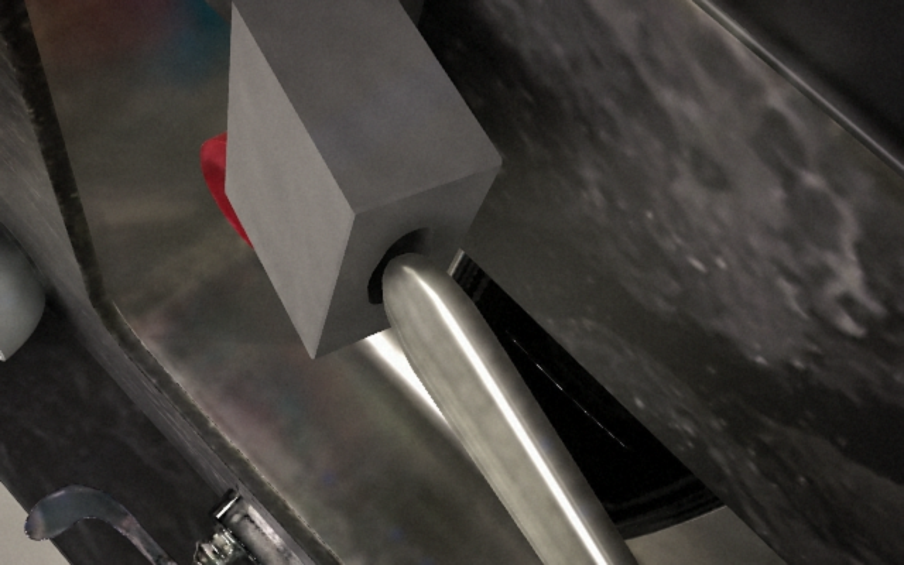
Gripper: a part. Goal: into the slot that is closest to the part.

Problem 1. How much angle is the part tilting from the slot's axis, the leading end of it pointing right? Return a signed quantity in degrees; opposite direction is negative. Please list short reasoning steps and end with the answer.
Leading end at [391, 261]
30 mm back along its center line: [510, 442]
If it were straight, that would be at [499, 449]
The difference has a component of 12.9 px right
At about 7.69 px/mm, that's 12.9 / 7.69 = 1.7 mm
Its tail end leans asin(1.7 / 30) = 3° that way, so its leading end points left
Final answer: -3
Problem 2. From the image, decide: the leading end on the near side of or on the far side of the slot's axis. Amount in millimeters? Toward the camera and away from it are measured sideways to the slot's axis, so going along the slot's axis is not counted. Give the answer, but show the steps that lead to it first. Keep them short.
Leading end at [391, 261], slot at [399, 268]
Gap along the axis ≈ 1.7 mm
Pushed straight in, it lands at [385, 251]
Its miss has a component of 21.4 px to the near side
Scale that way ≈ 2.47 px/mm
Offset = 21.4 / 2.47 = 8.7 mm
Final answer: Near side, 8.7 mm
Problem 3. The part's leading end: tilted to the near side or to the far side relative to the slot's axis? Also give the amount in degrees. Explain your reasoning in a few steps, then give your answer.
If it were straight, the part would be seen about 69° from end-on
It's seen about 71° from end-on
Its tail end leans 71 - 69 = 2° to the far side, so its leading end points to the near side
Final answer: Near side, 2°
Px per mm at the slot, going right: 6.6
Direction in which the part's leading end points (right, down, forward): [-0.54, -0.80, 0.27]
